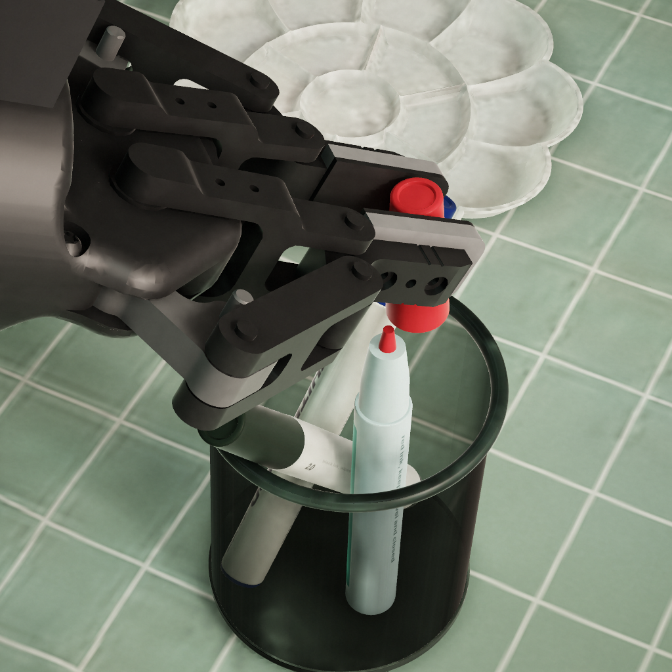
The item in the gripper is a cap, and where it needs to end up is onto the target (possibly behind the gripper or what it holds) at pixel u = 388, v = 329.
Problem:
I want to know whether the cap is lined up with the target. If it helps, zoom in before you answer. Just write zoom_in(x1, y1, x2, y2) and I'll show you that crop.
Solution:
zoom_in(360, 260, 460, 360)
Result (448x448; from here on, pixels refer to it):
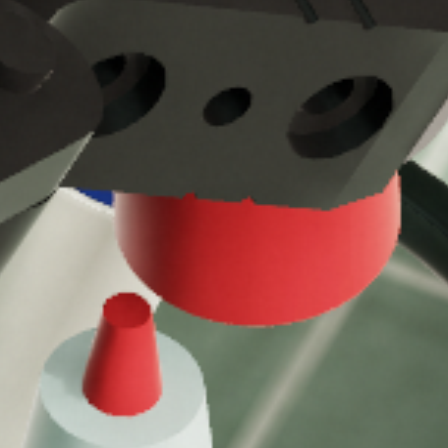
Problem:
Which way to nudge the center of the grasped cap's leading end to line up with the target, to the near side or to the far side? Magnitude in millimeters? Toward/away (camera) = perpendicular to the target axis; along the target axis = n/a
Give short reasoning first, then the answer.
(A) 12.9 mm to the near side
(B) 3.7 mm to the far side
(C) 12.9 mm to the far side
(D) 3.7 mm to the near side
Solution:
Lower end at [256, 218], target at [127, 310]
Gap along the axis ≈ 5.1 mm
Pushed straight on, it lands at [251, 274]
Its miss has a component of 45.7 px to the far side
Scale that way ≈ 12.31 px/mm
Offset = 45.7 / 12.31 = 3.7 mm
Answer: D
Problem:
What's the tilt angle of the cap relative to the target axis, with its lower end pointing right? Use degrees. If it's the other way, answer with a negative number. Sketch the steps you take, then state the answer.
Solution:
Lower end at [256, 218]
10 mm back along its center line: [255, 109]
If it were straight, that would be at [266, 105]
The difference has a component of 10.3 px left
At about 16.96 px/mm, that's 10.3 / 16.96 = 0.6 mm
Its top leans asin(0.6 / 10) = 3° that way, so its lower end points right
Answer: 3
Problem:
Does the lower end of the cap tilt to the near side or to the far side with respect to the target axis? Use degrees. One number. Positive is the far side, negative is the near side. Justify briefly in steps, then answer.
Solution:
If it were straight, the cap would be seen about 42° from end-on
It's seen about 40° from end-on
Its top leans 42 - 40 = 2° to the near side, so its lower end points to the far side
Answer: 2
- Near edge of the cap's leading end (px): [249, 328]
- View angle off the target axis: 42°
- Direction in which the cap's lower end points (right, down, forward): [0.04, 0.64, 0.77]
